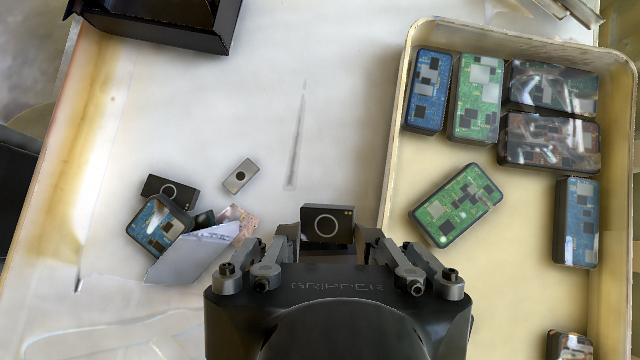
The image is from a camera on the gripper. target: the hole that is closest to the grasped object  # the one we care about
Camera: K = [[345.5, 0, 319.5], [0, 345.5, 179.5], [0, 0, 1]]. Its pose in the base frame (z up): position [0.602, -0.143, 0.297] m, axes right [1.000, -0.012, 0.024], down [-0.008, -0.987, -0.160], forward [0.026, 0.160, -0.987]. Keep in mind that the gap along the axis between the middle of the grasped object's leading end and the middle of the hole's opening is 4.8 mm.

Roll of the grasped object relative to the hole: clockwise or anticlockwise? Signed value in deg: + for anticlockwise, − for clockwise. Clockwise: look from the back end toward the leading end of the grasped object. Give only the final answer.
-13

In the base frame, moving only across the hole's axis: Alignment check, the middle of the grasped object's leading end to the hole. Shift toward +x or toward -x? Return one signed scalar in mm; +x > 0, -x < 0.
-4.9

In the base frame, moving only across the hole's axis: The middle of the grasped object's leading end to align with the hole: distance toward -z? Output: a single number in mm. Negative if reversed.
0.6

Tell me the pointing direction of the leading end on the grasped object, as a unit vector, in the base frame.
[0.00, -0.94, -0.35]

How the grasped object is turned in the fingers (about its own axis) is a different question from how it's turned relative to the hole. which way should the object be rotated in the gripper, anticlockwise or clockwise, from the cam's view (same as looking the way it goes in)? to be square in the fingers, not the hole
anticlockwise

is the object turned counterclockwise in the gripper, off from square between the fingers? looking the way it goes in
no

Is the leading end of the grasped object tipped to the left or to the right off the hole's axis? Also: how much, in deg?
Left, 2°

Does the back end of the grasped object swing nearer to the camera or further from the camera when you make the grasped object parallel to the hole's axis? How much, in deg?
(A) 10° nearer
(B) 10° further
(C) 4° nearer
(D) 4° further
C

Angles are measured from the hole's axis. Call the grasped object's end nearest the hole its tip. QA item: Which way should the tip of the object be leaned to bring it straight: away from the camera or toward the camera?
The tip should be leaned 4° away from the camera.

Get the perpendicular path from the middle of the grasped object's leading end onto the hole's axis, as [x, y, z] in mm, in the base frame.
[-4.9, 0.1, -0.6]

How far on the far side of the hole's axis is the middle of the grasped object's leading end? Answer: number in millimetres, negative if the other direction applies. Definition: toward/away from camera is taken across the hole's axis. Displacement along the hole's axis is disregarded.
-0.5

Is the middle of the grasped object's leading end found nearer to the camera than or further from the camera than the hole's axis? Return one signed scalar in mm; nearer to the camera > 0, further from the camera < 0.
0.5
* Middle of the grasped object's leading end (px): x=327, y=239
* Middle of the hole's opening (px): x=320, y=246
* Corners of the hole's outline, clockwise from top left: x=294, y=243, x=346, y=241, x=348, y=249, x=293, y=251
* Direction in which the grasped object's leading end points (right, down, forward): [0.00, 0.98, 0.20]
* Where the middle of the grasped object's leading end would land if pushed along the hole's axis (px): x=327, y=246
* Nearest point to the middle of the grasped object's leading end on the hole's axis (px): x=320, y=239
